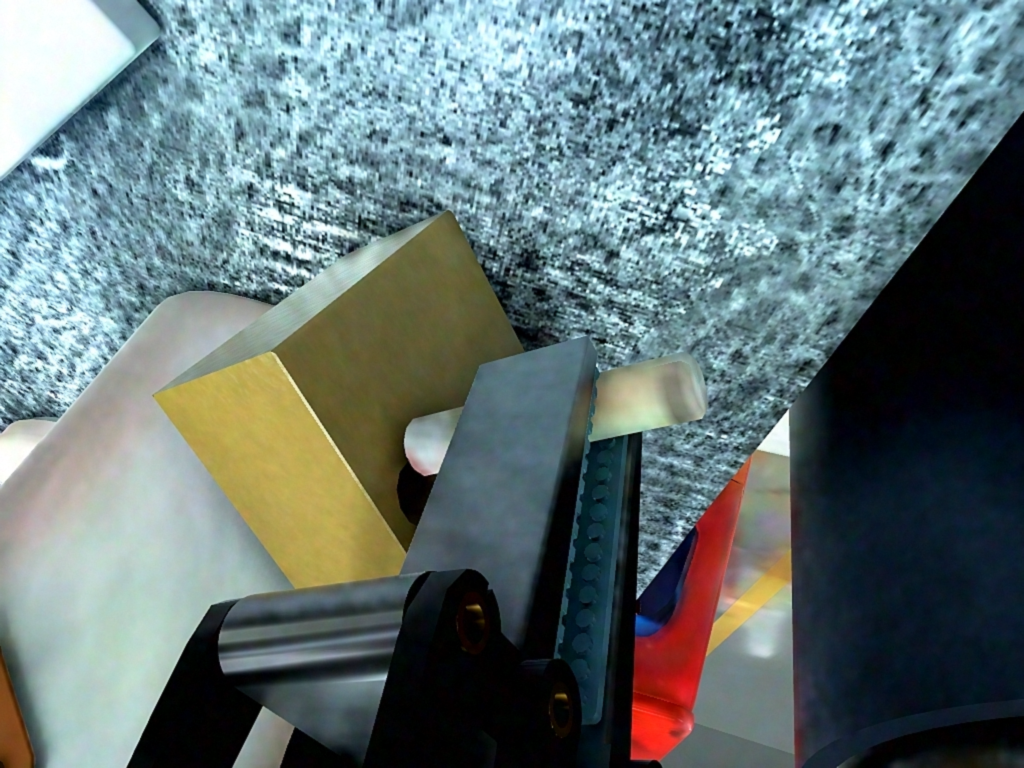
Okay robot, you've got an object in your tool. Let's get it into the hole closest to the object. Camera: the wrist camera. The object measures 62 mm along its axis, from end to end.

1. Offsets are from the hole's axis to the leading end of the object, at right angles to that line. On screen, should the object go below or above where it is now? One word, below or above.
below

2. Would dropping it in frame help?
Yes

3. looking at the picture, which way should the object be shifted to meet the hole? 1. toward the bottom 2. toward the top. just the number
1

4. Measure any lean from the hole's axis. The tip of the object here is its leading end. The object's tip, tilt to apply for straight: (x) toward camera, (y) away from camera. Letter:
y
